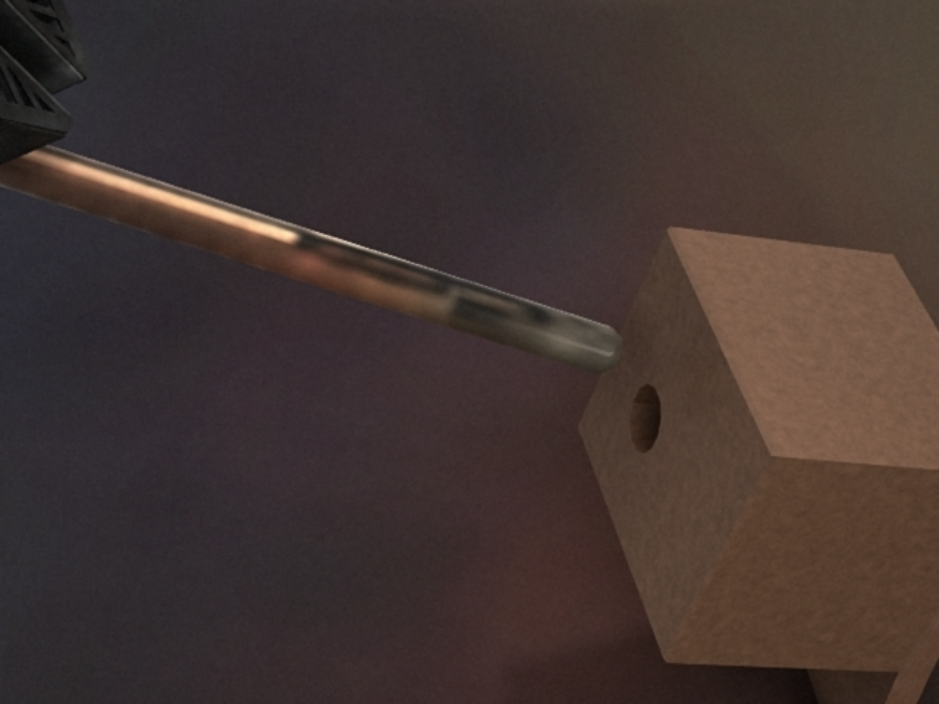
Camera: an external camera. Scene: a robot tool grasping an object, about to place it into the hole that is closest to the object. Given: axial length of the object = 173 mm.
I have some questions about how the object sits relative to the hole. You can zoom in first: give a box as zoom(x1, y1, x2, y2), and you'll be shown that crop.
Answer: zoom(460, 140, 840, 520)
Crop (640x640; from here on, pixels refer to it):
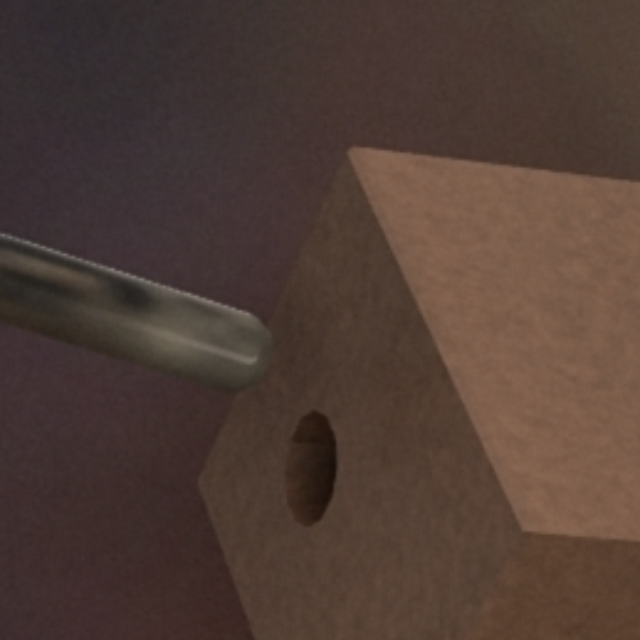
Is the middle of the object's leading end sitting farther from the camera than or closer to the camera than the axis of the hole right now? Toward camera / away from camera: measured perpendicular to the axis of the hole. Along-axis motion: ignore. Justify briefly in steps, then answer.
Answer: Leading end at [259, 360], hole at [310, 468]
Gap along the axis ≈ 9.3 mm
Pushed straight in, it lands at [351, 369]
Its miss has a component of 31.3 px closer to the camera
Scale that way ≈ 4.76 px/mm
Offset = 31.3 / 4.76 = 6.6 mm
Answer: Closer
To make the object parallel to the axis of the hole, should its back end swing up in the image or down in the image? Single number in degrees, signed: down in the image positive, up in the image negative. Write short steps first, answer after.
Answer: Leading end at [259, 360]
20 mm back along its center line: [57, 296]
If it were straight, that would be at [56, 340]
The difference has a component of 44.6 px up in the image
At about 11.17 px/mm, that's 44.6 / 11.17 = 4.0 mm
Its back end leans asin(4.0 / 20) = 12° that way, so its leading end points down in the image
Answer: 12
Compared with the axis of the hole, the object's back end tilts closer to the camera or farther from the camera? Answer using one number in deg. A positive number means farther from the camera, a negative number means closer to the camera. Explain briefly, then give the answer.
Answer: If it were straight, the object would be seen about 65° from end-on
It's seen about 72° from end-on
Its back end leans 72 - 65 = 7° farther from the camera, so its leading end points closer to the camera
Answer: 7
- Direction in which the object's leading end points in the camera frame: [0.93, 0.29, 0.25]
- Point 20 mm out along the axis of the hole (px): [114, 451]
